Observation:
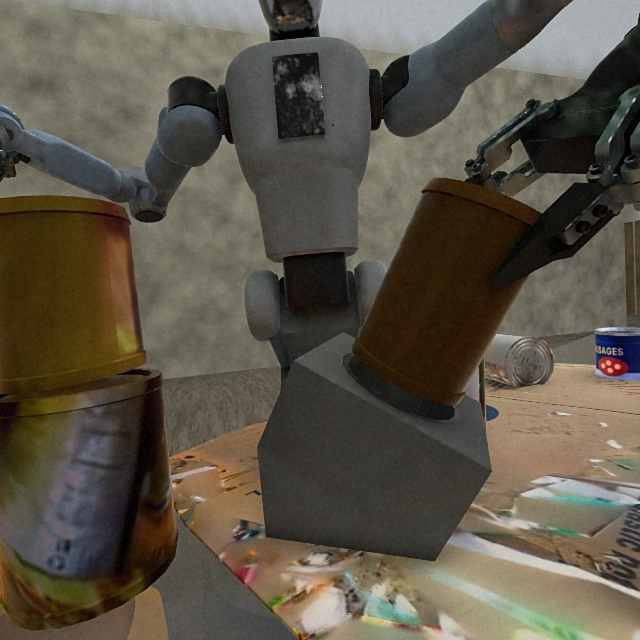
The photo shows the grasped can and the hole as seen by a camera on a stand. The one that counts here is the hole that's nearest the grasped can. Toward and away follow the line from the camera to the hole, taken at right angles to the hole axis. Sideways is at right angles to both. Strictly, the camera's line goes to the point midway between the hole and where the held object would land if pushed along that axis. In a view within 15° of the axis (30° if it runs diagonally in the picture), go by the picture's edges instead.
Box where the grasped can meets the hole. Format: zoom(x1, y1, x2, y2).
zoom(230, 120, 590, 480)
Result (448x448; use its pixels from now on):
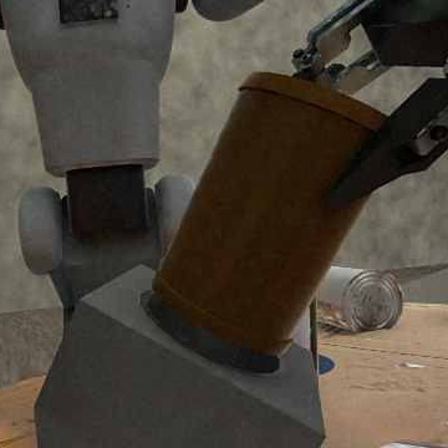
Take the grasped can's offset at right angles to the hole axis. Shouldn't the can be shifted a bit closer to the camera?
No
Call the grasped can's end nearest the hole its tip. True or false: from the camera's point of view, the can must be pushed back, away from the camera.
True
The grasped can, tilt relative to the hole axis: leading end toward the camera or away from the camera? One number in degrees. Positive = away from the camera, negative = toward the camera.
-1.1
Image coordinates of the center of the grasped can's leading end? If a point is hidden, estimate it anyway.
(216, 314)
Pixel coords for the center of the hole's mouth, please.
(212, 328)
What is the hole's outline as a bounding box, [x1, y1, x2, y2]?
[147, 292, 279, 373]
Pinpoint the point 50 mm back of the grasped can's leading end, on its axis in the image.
(263, 221)
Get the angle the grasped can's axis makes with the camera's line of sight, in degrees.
74.2°
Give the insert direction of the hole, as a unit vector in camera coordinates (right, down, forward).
[-0.38, 0.89, 0.26]
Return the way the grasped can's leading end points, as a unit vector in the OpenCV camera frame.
[-0.38, 0.89, 0.24]
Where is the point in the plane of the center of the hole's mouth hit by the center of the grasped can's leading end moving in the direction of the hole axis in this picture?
(207, 332)
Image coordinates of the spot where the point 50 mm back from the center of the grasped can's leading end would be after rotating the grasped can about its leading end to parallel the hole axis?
(264, 222)
